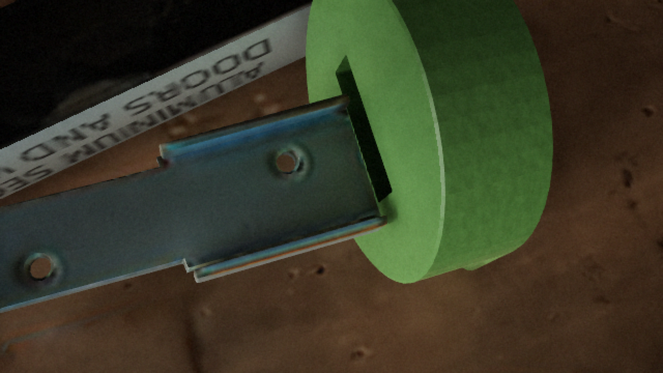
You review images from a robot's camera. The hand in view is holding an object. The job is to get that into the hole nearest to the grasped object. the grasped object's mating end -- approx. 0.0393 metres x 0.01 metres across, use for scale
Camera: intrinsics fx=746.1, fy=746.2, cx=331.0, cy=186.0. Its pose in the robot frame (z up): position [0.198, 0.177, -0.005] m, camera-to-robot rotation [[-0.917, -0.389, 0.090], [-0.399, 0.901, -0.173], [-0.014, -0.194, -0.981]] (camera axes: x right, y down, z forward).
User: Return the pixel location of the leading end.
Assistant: (366, 160)
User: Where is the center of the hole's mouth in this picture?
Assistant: (362, 129)
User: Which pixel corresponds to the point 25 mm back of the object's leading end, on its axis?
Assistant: (283, 183)
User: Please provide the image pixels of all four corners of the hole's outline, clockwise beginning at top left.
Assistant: (346, 53), (392, 191), (378, 203), (335, 72)
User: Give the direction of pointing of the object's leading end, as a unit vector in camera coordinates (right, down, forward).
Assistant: [0.94, -0.26, 0.24]
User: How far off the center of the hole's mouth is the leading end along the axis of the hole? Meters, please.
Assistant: 0.0022 m
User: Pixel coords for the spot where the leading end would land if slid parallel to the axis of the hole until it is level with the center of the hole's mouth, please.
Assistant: (373, 158)
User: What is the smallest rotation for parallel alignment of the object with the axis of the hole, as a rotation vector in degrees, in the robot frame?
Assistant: [3, -3, 0]
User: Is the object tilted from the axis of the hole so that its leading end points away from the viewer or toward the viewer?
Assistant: Toward
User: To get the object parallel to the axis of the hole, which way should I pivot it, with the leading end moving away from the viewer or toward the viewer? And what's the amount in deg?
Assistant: 4° away
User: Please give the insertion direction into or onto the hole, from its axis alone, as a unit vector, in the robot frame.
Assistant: [-0.73, -0.63, -0.27]
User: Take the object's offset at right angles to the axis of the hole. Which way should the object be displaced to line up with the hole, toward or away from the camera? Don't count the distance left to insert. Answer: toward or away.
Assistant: away
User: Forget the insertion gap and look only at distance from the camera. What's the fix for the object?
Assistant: Move it away from the camera.
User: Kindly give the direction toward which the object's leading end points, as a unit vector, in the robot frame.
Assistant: [-0.74, -0.65, -0.19]
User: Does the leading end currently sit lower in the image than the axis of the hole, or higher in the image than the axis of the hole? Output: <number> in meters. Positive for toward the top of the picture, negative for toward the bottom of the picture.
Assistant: -0.0090
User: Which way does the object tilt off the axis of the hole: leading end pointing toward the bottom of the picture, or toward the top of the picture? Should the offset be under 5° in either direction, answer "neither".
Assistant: neither
